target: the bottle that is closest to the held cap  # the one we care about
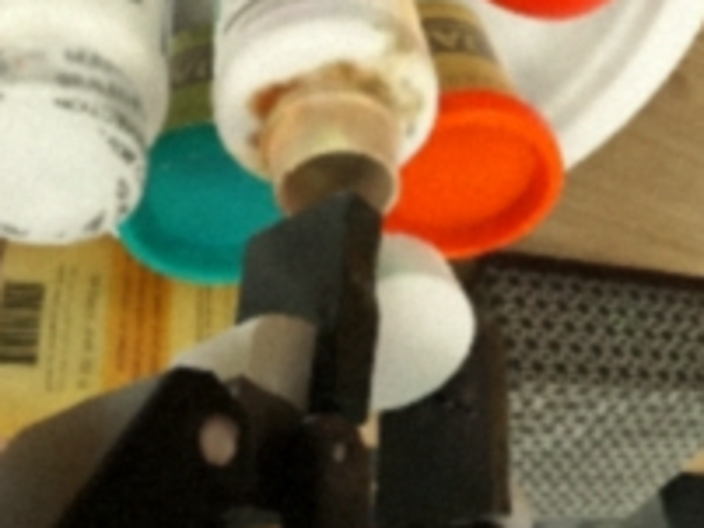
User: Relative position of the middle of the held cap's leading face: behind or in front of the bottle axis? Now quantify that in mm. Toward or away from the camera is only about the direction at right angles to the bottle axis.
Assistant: behind, 6 mm
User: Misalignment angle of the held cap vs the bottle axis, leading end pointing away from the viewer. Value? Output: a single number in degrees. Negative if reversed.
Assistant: 14
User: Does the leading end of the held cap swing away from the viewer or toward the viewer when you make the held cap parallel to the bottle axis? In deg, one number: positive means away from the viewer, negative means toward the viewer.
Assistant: -14
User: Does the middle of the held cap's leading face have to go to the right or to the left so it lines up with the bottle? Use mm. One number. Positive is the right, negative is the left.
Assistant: -3
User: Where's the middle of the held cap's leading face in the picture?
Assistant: (371, 304)
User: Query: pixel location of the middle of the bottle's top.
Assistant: (338, 193)
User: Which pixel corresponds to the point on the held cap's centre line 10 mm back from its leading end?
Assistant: (391, 342)
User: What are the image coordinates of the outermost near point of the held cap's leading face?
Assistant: (358, 235)
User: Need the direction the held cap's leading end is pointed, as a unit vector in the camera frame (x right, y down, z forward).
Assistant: [-0.27, -0.54, 0.80]
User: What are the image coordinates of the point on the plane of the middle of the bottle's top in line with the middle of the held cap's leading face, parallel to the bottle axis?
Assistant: (358, 214)
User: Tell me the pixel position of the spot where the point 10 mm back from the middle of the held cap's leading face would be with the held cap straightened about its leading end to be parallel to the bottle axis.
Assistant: (378, 356)
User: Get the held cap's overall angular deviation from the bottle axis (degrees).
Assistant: 19°
